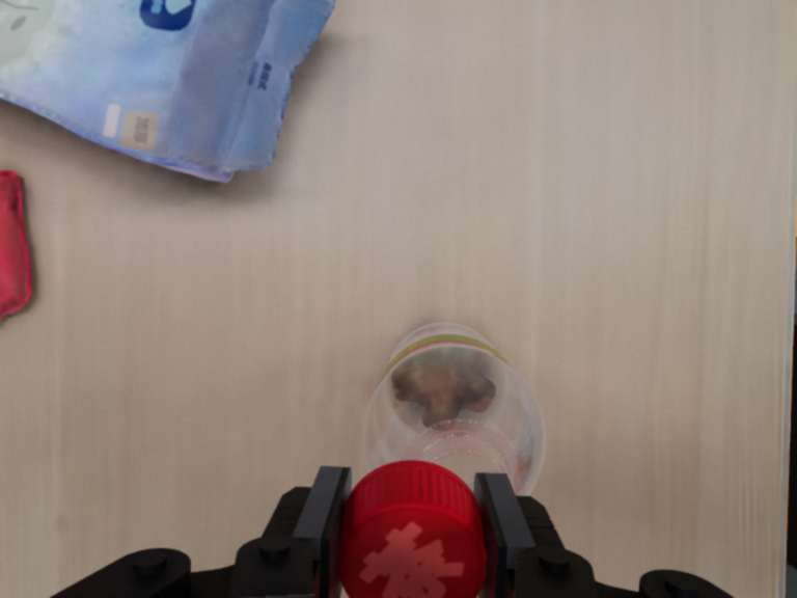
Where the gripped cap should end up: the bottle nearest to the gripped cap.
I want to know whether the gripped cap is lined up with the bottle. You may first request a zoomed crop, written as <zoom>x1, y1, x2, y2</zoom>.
<zoom>270, 288, 580, 598</zoom>
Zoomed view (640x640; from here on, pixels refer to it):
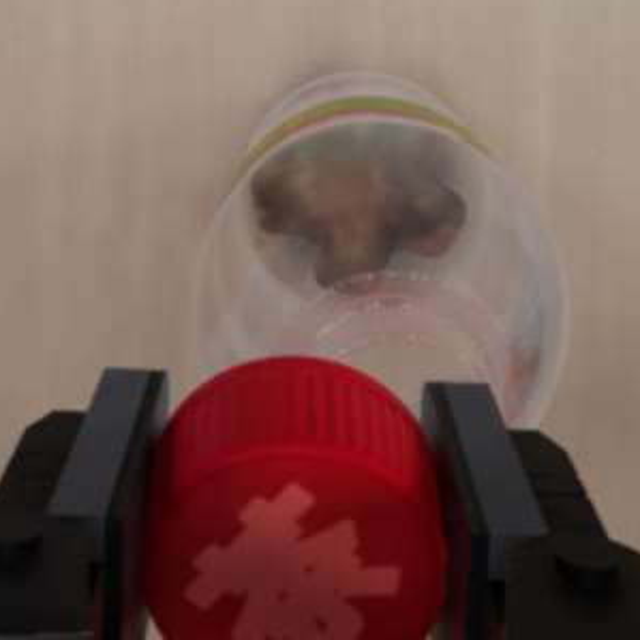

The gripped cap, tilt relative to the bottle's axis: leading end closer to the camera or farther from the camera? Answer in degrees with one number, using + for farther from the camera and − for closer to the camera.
-13.3

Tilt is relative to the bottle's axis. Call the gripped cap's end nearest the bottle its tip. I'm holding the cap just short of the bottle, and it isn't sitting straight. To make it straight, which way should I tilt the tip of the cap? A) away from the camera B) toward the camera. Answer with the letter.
A

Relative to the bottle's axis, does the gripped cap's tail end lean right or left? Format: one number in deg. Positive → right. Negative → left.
1.2

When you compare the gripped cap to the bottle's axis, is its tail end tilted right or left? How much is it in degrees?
Right, 1.2°

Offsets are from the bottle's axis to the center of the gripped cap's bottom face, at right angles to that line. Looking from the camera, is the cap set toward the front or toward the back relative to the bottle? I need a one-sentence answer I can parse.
It is set toward the front.

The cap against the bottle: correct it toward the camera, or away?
away
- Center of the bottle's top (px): (399, 441)
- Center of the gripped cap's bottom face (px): (293, 482)
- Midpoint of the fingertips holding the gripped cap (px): (292, 486)
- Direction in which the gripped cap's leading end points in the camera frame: [0.03, -0.25, 0.97]

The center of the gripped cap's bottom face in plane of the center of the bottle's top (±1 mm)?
No
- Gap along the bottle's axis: 15.0 mm
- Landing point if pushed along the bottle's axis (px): (297, 436)
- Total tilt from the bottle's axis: 13.3°
